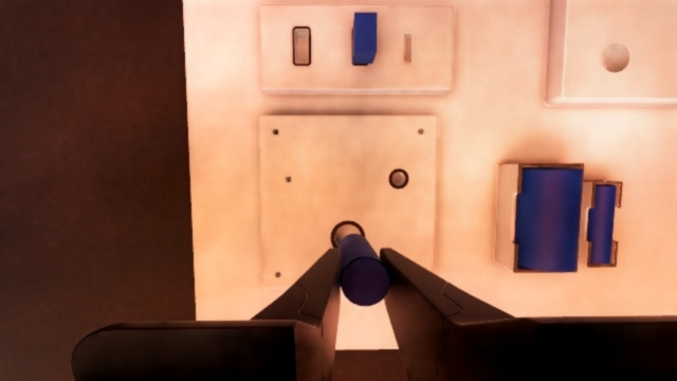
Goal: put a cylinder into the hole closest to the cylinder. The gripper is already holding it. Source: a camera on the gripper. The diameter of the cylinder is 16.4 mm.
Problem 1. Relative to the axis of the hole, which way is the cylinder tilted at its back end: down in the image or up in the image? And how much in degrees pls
up, 4°

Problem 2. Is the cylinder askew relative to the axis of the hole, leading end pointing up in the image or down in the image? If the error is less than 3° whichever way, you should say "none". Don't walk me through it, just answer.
down

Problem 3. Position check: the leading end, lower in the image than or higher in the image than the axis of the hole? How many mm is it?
higher, 2.7 mm

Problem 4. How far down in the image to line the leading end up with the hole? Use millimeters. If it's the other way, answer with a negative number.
+2.7
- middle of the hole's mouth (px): (347, 237)
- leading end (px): (354, 249)
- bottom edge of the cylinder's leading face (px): (354, 265)
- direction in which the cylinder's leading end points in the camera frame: [-0.02, 0.00, 1.00]

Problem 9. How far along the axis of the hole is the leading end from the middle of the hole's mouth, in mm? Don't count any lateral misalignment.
Hard to tell from nearly end-on: about 20 to 39 mm. A side view would settle it.
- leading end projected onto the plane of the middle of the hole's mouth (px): (350, 233)
